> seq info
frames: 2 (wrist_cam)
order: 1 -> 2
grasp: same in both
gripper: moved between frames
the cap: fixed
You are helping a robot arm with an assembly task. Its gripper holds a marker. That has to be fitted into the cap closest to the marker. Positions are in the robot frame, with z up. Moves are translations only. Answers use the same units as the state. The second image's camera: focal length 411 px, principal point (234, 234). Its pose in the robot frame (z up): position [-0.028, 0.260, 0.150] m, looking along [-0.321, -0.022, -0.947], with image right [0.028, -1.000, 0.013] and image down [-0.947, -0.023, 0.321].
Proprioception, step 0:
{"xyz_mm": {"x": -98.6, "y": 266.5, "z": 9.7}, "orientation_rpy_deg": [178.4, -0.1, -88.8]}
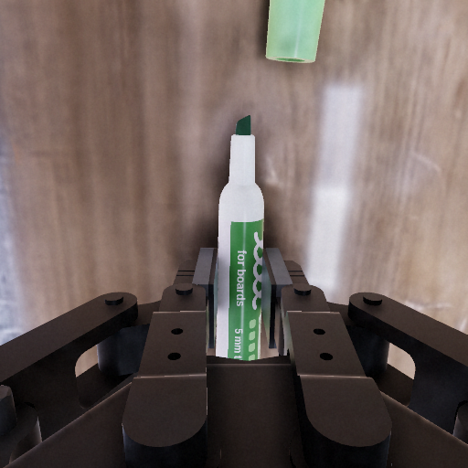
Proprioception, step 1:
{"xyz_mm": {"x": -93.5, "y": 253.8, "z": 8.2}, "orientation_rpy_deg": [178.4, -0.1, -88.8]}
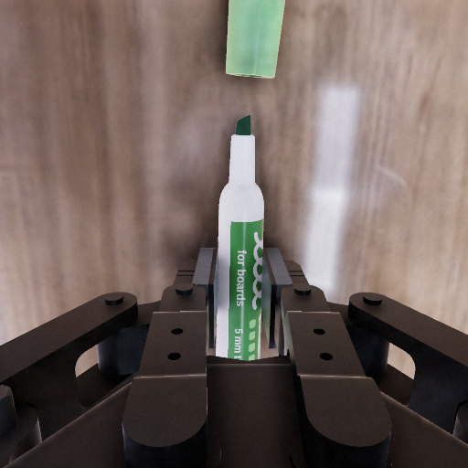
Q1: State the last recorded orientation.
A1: [178.4, -0.1, -88.8]
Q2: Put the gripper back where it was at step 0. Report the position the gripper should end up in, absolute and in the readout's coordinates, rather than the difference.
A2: {"x": -98.6, "y": 266.5, "z": 9.7}
